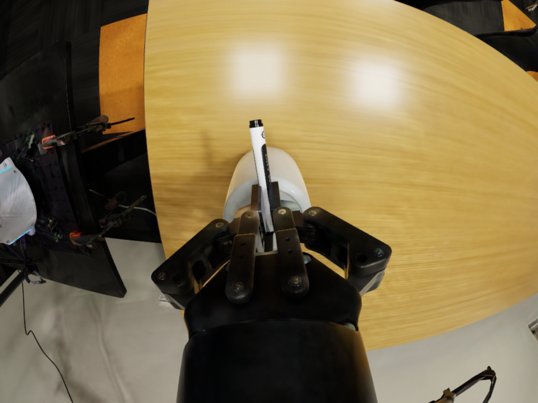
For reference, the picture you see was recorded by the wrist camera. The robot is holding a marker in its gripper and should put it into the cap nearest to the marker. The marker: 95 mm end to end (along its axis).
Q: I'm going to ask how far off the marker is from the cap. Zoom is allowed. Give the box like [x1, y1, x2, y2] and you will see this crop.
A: [230, 190, 330, 290]
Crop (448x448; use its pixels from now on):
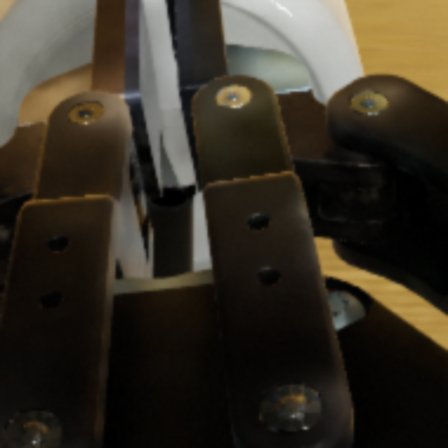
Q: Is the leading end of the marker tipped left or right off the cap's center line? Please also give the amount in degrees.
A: right, 7°
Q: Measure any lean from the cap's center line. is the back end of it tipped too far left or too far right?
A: left
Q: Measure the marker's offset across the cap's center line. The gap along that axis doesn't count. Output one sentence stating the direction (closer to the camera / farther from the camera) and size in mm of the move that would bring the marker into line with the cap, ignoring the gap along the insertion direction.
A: Move it 7 mm farther from the camera.
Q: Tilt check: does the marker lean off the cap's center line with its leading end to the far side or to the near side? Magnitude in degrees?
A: near side, 3°
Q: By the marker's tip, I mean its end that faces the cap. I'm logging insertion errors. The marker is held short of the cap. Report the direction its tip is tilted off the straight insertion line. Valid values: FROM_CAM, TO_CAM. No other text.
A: TO_CAM
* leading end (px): (191, 199)
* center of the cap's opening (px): (168, 197)
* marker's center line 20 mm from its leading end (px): (176, 104)
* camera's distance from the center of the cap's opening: 21.0 cm
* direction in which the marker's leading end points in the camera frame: [0.14, 0.93, 0.35]
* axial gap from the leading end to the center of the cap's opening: 4 mm
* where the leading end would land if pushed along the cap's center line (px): (191, 216)
